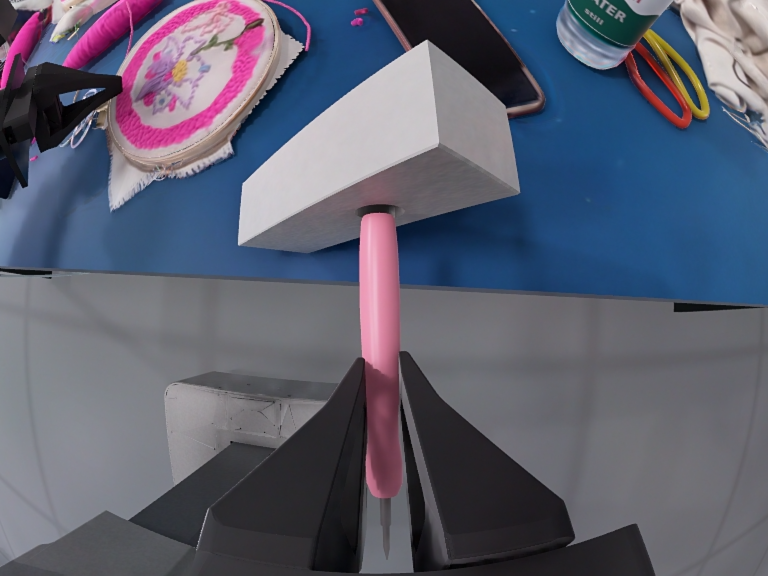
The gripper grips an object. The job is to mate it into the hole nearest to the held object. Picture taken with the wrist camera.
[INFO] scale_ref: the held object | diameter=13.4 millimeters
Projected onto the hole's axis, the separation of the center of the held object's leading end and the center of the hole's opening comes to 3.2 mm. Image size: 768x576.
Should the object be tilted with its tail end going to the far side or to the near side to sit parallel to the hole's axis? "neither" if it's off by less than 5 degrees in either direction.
neither

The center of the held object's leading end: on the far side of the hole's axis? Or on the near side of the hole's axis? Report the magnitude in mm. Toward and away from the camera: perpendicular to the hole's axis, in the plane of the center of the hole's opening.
Near side, 4.4 mm

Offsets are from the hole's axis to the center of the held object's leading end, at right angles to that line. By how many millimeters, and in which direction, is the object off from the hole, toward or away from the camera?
4.4 mm toward the camera

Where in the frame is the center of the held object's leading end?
[378, 217]

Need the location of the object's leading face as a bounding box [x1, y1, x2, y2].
[361, 212, 394, 221]

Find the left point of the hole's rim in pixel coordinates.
[354, 212]

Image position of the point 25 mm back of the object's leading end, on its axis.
[379, 289]

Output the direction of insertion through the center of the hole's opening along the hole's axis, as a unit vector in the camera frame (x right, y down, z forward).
[-0.02, -1.00, 0.09]

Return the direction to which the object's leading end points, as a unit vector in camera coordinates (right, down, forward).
[-0.02, -1.00, 0.07]

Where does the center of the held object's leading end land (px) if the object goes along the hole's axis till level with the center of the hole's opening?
[377, 208]
